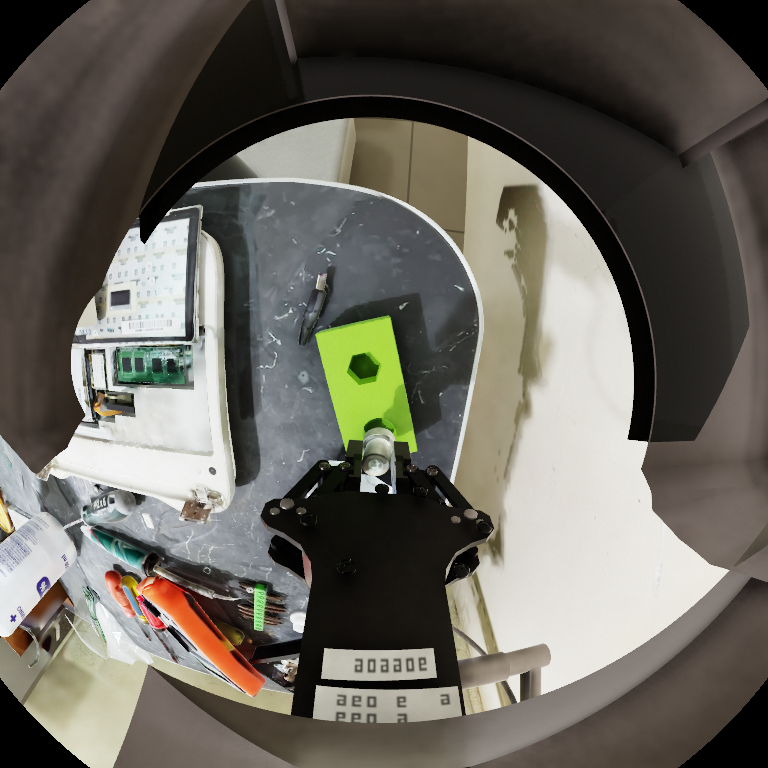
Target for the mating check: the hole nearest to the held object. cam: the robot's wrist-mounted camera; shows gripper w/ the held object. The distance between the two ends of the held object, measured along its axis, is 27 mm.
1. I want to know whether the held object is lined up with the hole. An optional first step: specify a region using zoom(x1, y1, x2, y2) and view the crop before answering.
zoom(340, 380, 440, 480)
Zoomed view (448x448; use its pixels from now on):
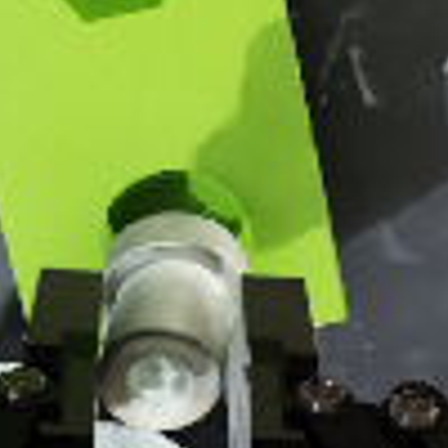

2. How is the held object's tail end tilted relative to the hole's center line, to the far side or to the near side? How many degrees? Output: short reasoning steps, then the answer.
Leading end at [175, 273]
20 mm back along its center line: [175, 361]
If it were straight, that would be at [177, 338]
The difference has a component of 24.8 px to the far side
At about 7.04 px/mm, that's 24.8 / 7.04 = 3.5 mm
Its tail end leans asin(3.5 / 20) = 10° that way, so its leading end points to the near side
Answer: far side, 10°

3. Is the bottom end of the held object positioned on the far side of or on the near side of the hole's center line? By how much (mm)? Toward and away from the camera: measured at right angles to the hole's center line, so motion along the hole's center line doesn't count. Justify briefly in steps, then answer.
Leading end at [175, 273], hole at [177, 243]
Gap along the axis ≈ 14.6 mm
Pushed straight in, it lands at [174, 233]
Its miss has a component of 10.2 px to the near side
Scale that way ≈ 6.26 px/mm
Offset = 10.2 / 6.26 = 1.6 mm
Answer: near side, 1.6 mm

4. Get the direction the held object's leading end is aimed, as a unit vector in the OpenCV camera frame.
[-0.01, -0.41, 0.91]

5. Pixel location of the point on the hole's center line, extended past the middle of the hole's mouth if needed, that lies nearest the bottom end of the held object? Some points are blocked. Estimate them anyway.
[178, 284]
